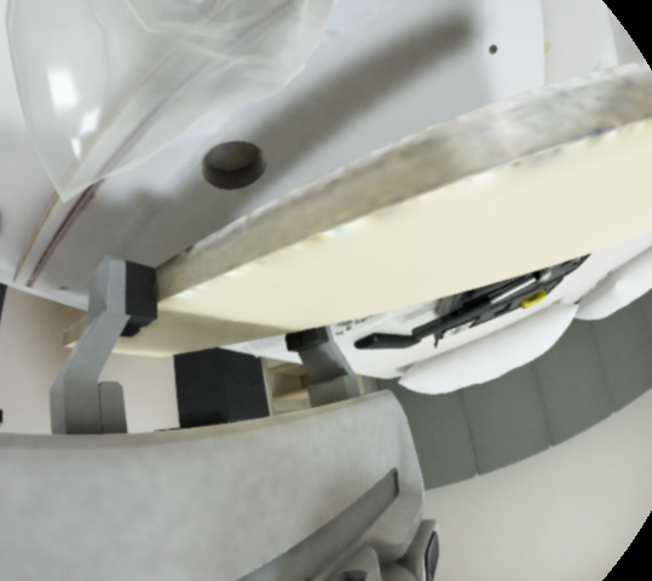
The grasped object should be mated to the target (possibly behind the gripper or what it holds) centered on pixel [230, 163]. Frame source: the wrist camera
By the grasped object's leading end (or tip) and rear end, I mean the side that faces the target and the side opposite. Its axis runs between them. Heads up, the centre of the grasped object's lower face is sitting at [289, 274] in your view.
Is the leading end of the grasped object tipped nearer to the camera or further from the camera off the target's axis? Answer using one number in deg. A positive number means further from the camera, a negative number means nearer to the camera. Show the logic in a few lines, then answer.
Leading end at [289, 274]
10 mm back along its center line: [292, 303]
If it were straight, that would be at [295, 301]
The difference has a component of 1.8 px further from the camera
At about 1.22 px/mm, that's 1.8 / 1.22 = 1.5 mm
Its rear end leans asin(1.5 / 10) = 9° that way, so its leading end points nearer to the camera
Answer: -9
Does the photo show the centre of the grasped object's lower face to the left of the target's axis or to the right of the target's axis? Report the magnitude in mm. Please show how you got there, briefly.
Leading end at [289, 274], target at [230, 163]
Gap along the axis ≈ 62.6 mm
Pushed straight on, it lands at [261, 157]
Its miss has a component of 31.0 px to the right
Scale that way ≈ 2.2 px/mm
Offset = 31.0 / 2.2 = 14.1 mm
Answer: 14.1 mm right
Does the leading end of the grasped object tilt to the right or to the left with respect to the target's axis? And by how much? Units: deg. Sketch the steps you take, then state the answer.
Leading end at [289, 274]
10 mm back along its center line: [292, 303]
If it were straight, that would be at [295, 301]
The difference has a component of 3.4 px to the left
At about 3.08 px/mm, that's 3.4 / 3.08 = 1.1 mm
Its rear end leans asin(1.1 / 10) = 6° that way, so its leading end points to the right
Answer: 6 deg right
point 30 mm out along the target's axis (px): [237, 211]
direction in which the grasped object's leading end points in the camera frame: [-0.06, -0.95, 0.30]
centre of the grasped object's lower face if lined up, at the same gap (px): [248, 283]
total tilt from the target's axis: 10 deg
